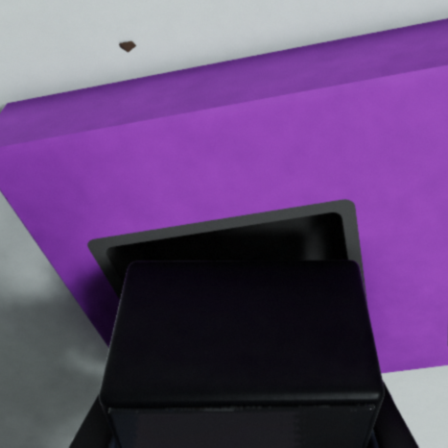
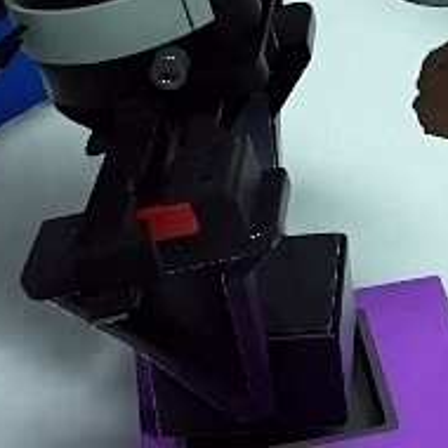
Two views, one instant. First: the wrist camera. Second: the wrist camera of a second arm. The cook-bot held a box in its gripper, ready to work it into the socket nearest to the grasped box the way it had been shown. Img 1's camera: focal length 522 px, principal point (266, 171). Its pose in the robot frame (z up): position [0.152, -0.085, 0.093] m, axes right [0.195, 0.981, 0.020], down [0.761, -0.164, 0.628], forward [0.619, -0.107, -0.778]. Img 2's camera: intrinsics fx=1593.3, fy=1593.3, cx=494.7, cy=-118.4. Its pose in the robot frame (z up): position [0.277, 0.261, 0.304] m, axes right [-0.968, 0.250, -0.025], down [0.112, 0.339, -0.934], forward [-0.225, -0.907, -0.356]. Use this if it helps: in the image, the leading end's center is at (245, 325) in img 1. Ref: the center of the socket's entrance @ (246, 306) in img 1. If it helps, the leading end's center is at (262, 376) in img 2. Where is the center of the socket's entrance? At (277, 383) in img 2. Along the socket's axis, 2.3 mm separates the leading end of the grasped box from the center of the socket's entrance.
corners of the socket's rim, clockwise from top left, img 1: (102, 248), (341, 210), (362, 353), (177, 377)
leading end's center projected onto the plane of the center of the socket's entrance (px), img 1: (245, 317)

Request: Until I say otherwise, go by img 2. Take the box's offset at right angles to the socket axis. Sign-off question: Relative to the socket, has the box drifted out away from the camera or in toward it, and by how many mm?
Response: Out away from the camera, 1.0 mm

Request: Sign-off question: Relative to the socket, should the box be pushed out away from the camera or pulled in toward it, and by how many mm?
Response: In toward the camera, 1.0 mm

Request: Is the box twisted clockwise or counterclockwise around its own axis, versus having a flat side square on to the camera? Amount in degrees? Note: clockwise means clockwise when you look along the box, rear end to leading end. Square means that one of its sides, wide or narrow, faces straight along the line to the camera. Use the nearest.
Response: clockwise, 10°
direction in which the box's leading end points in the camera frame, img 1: [-0.02, -0.65, 0.76]
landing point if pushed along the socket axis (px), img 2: (263, 383)

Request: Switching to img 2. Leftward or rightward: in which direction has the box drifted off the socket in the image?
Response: Leftward

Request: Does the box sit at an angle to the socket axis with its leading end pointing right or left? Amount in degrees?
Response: right, 1°
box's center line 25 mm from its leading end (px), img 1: (244, 434)

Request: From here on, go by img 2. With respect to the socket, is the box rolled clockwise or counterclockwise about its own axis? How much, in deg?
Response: clockwise, 12°

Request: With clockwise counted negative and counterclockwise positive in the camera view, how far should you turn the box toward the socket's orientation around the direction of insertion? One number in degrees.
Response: +12°
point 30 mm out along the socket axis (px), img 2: (269, 292)

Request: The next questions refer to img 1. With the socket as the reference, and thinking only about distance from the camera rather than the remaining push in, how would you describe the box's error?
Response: Further from the camera than the target

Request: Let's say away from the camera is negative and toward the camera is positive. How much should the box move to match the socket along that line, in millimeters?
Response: +4.1 mm
